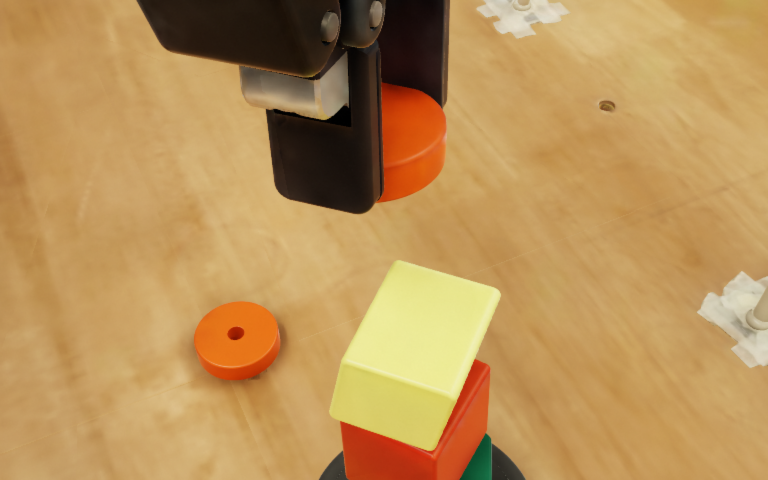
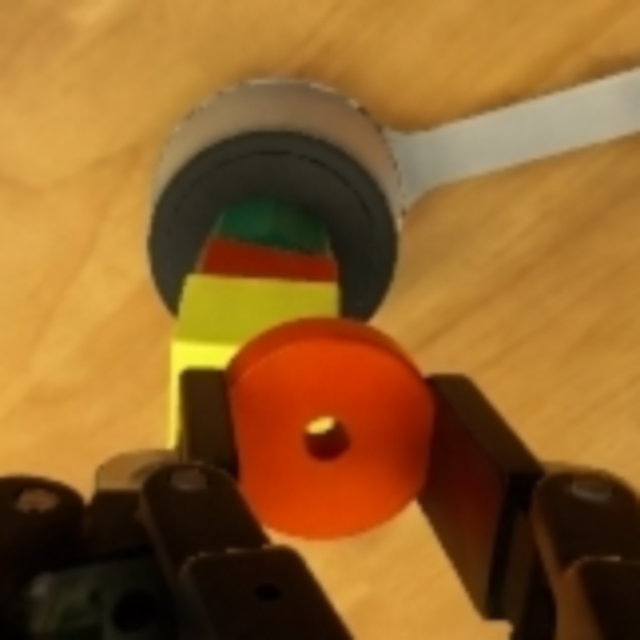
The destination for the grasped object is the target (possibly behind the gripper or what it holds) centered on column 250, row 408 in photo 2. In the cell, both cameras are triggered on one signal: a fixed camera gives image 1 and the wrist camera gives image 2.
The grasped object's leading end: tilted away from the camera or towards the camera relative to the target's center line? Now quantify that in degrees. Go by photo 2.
away, 1°

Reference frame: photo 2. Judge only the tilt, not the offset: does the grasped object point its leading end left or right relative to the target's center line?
left

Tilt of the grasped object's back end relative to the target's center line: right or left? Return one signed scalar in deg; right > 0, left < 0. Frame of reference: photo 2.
+8

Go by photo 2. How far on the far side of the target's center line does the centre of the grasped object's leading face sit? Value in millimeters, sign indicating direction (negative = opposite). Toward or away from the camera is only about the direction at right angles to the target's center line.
-18.0

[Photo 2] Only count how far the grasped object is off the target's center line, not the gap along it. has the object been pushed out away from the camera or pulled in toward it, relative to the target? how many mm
pulled in toward the camera, 18.0 mm
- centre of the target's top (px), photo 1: (422, 322)
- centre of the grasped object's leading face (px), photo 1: (363, 158)
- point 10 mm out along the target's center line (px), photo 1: (422, 295)
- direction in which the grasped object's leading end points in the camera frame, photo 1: [0.00, 0.78, 0.63]
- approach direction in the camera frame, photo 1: [0.03, 0.68, 0.73]
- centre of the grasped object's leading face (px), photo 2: (316, 415)
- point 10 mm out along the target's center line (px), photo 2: (247, 431)
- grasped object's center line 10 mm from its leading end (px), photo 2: (326, 443)
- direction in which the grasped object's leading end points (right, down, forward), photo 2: [0.04, -0.35, 0.94]
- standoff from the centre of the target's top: 36.7 mm
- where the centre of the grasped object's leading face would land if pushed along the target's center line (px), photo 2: (314, 331)
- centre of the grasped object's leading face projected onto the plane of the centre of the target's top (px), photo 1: (371, 266)
